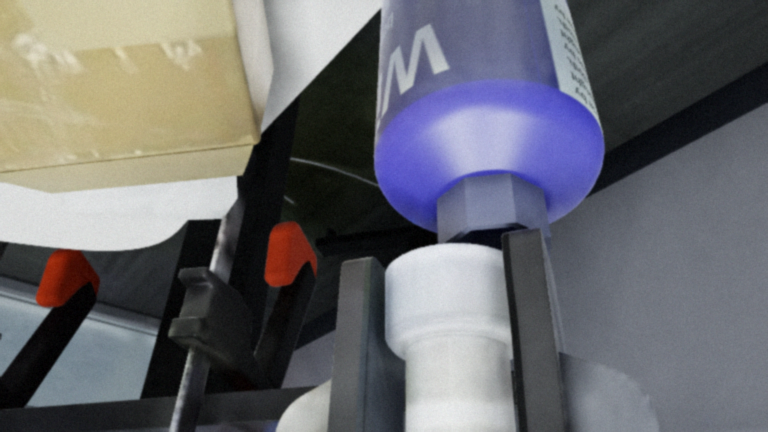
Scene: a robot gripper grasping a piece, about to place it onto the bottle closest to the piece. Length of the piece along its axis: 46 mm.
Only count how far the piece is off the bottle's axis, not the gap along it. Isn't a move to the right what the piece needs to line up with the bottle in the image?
Yes
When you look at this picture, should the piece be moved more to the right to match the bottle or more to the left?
right
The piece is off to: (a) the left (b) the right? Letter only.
a
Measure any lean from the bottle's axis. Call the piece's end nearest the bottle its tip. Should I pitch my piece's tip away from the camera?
Yes.
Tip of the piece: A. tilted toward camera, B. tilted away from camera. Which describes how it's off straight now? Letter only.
A
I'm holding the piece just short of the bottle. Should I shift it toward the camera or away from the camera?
I should shift it toward the camera.
